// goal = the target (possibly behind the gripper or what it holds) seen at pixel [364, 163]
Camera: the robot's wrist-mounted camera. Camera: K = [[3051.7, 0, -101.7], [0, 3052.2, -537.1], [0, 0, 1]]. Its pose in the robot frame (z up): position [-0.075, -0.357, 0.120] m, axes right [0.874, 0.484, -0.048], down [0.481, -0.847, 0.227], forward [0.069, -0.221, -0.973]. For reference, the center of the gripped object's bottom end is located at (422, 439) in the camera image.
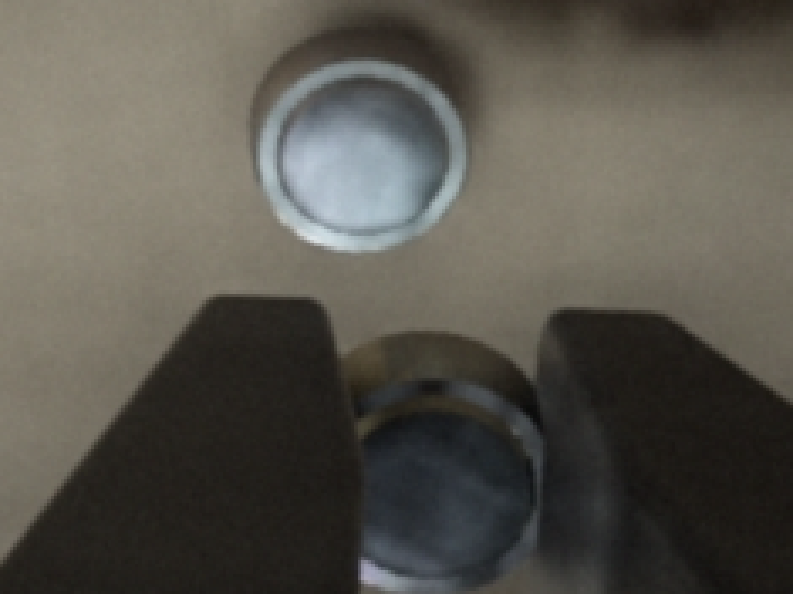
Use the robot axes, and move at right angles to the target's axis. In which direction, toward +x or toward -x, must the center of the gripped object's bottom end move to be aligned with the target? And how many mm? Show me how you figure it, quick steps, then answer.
Move to the right ≈ 0.1 mm, along [0.74, 0.67, 0.00]
Move further from the camera ≈ -1.9 mm, along [0.67, -0.74, 0.00]
x: 0.1 × 0.74 + -1.9 × 0.67 = -1.2 mm
=> -x, 1.2 mm
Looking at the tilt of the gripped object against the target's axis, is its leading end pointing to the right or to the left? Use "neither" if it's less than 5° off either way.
neither
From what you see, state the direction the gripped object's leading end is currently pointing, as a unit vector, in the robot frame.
[0.00, 0.02, -1.00]
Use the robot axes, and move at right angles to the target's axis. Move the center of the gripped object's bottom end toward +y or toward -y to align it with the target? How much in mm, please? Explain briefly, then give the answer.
Move to the right ≈ 0.1 mm, along [0.74, 0.67, 0.00]
Move further from the camera ≈ -1.9 mm, along [0.67, -0.74, 0.00]
y: 0.1 × 0.67 + -1.9 × -0.74 = 1.5 mm
=> +y, 1.5 mm
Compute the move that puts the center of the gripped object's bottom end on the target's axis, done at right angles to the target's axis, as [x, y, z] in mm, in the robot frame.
[-1.2, 1.4, 0.0]
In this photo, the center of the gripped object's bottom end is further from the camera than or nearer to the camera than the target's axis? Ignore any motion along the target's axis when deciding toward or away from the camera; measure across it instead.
further
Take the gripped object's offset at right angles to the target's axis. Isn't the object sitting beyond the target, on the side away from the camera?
Yes
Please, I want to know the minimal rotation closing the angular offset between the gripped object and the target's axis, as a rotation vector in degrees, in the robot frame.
[-1, 0, 0]
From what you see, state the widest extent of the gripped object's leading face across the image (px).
258 px
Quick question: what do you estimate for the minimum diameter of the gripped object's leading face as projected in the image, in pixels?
227 px
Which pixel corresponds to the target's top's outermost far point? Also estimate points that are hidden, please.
(385, 260)
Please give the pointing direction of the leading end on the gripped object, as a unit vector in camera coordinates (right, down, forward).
[0.06, -0.24, 0.97]
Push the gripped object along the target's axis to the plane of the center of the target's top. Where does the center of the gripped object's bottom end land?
(370, 206)
